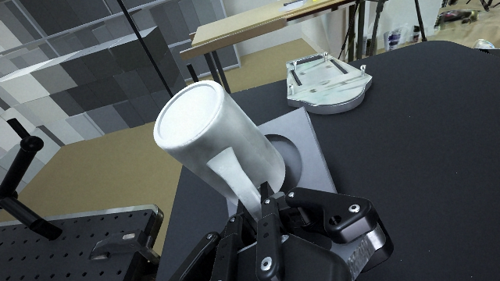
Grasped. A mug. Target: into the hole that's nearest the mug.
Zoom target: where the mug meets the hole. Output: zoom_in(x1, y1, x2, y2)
zoom_in(150, 70, 350, 270)
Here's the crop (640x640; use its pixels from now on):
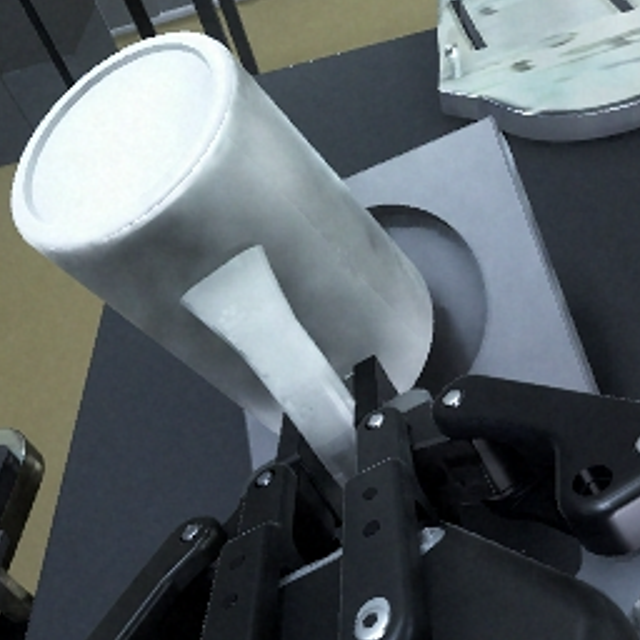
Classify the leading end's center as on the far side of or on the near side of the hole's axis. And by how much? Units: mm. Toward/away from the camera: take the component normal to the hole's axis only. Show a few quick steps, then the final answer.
Leading end at (330, 333), hole at (376, 308)
Gap along the axis ≈ 10.5 mm
Pushed straight in, it lands at (341, 338)
Its miss has a component of 19.8 px to the far side
Scale that way ≈ 2.25 px/mm
Offset = 19.8 / 2.25 = 8.8 mm
So: Far side, 8.8 mm
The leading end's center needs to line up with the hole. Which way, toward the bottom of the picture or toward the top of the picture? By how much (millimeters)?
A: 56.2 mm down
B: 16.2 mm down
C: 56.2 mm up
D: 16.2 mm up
D
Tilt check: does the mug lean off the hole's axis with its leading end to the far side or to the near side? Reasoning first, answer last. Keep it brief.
Leading end at (330, 333)
50 mm back along its center line: (266, 272)
If it were straight, that would be at (260, 305)
The difference has a component of 11.9 px to the far side
At about 2.47 px/mm, that's 11.9 / 2.47 = 4.8 mm
Its back end leans asin(4.8 / 50) = 6° that way, so its leading end points to the near side
So: Near side
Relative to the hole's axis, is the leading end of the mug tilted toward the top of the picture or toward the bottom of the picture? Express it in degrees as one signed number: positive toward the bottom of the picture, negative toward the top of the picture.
+12
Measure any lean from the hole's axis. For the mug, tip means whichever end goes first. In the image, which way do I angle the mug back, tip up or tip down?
Tip up
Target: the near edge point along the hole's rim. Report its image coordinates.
(478, 353)
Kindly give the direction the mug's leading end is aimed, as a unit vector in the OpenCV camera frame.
[0.44, 0.52, 0.73]
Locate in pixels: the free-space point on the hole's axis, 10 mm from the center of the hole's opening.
(366, 303)
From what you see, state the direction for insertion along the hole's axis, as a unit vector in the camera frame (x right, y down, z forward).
[0.46, 0.31, 0.83]
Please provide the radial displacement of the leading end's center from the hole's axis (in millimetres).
18.5 mm
